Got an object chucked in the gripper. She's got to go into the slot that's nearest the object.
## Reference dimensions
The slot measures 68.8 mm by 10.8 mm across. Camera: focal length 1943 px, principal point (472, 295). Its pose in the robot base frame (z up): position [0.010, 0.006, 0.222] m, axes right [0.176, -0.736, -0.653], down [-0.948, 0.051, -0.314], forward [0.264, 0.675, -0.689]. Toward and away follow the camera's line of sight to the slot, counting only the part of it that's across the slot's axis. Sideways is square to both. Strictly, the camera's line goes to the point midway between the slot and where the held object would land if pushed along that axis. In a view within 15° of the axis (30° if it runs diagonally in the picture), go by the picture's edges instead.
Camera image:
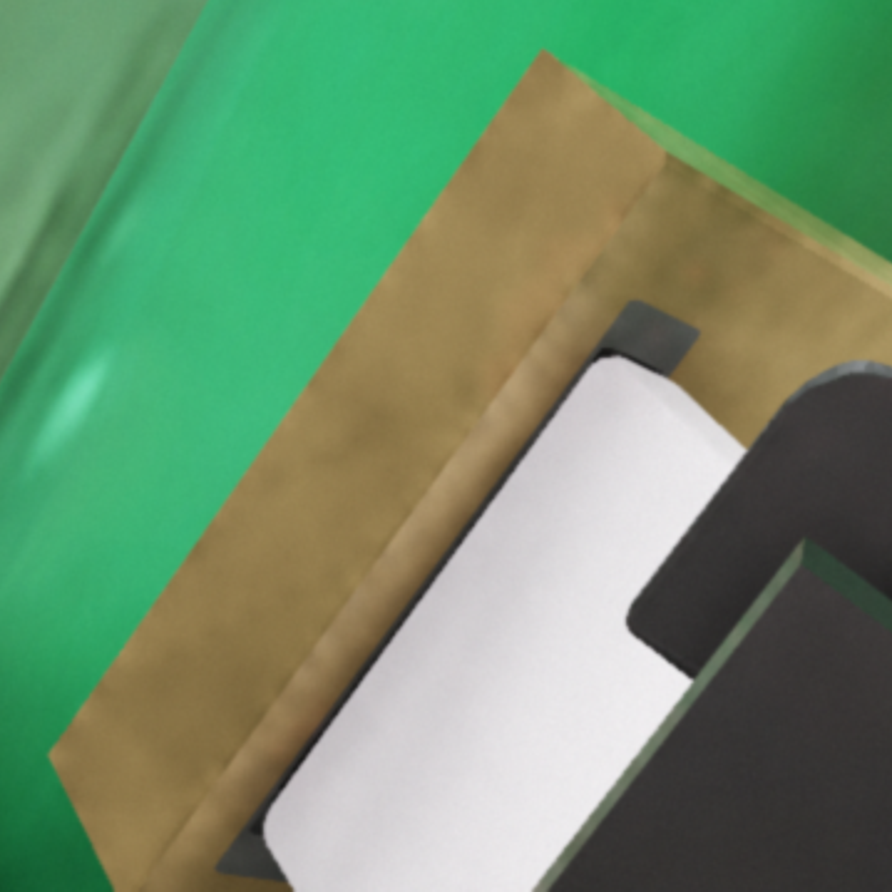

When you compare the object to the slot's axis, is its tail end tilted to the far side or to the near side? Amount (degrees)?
0°

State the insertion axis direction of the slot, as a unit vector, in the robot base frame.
[0.59, 0.81, 0.00]

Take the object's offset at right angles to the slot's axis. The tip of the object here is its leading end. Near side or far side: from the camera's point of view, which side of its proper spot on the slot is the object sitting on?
Near side

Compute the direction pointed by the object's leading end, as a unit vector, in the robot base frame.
[0.58, 0.81, 0.01]

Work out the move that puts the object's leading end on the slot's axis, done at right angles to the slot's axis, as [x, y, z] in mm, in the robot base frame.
[-0.9, 0.6, -1.5]

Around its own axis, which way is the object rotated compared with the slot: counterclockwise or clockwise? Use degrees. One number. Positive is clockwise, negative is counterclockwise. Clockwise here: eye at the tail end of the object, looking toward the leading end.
0

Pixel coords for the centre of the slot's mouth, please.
(452, 606)

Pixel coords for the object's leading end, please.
(452, 599)

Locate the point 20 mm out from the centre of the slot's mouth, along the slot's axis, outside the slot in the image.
(546, 728)

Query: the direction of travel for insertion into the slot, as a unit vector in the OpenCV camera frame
[-0.49, -0.52, 0.70]

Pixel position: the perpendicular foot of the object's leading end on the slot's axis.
(455, 610)

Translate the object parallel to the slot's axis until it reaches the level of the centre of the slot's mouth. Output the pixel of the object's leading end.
(449, 595)
